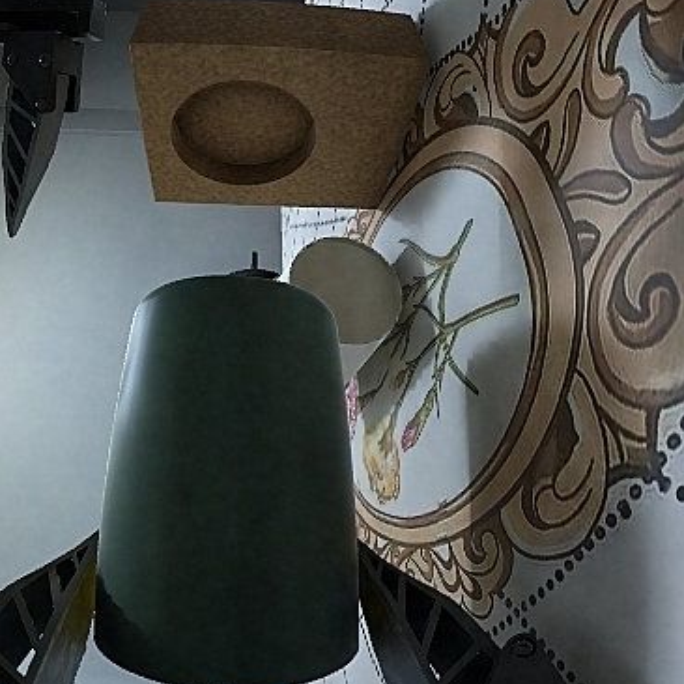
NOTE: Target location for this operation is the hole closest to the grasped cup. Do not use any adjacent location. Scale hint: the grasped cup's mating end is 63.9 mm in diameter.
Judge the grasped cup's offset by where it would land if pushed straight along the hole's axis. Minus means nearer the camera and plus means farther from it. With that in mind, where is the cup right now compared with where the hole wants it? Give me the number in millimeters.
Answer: -9.8 mm
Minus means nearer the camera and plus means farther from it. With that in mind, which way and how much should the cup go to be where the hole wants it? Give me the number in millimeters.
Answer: +9.8 mm
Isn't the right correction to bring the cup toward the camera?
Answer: No
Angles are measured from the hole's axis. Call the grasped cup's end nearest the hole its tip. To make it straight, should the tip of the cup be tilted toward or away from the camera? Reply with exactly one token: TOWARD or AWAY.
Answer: AWAY
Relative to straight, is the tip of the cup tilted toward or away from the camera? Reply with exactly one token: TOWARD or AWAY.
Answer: TOWARD
